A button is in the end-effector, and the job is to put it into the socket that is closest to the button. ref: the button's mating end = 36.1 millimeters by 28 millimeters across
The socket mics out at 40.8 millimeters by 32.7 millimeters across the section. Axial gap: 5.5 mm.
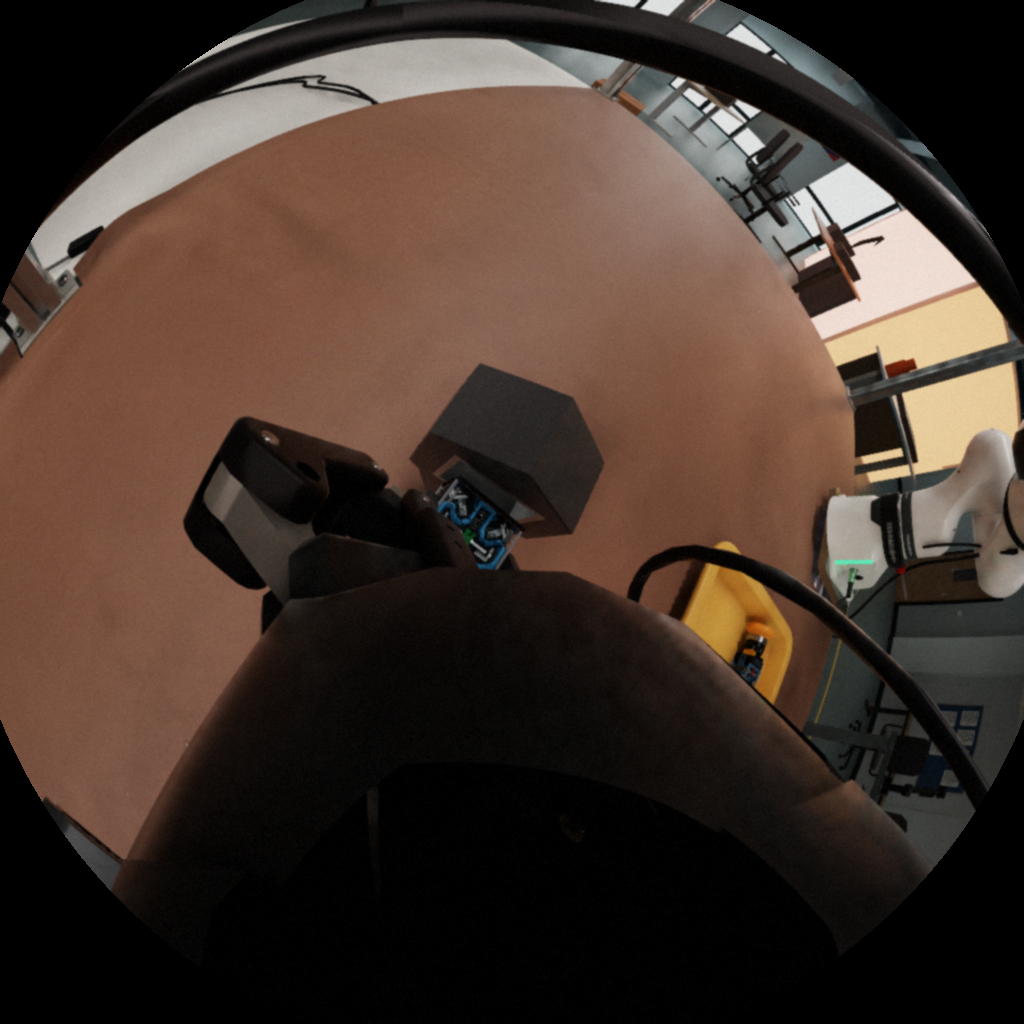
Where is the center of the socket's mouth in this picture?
(485, 494)

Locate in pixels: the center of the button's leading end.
(482, 504)

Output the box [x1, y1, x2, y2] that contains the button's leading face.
[442, 474, 525, 528]

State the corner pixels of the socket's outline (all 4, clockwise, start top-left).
(438, 476), (459, 460), (537, 515), (505, 522)

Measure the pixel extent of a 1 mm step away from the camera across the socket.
0.7

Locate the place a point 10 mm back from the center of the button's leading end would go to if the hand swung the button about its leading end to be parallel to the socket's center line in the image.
(471, 523)

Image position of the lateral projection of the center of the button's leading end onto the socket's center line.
(479, 504)

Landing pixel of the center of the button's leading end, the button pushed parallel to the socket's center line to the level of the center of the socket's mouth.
(487, 493)

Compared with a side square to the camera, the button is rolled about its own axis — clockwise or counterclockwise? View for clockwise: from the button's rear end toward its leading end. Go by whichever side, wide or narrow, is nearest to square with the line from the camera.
Clockwise

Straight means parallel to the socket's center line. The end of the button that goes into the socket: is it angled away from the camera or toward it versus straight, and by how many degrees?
Toward the camera, 3°

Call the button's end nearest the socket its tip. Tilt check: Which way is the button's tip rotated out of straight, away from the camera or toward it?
The tip is rotated 3° toward the camera.

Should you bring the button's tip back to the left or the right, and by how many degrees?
The left, 5°
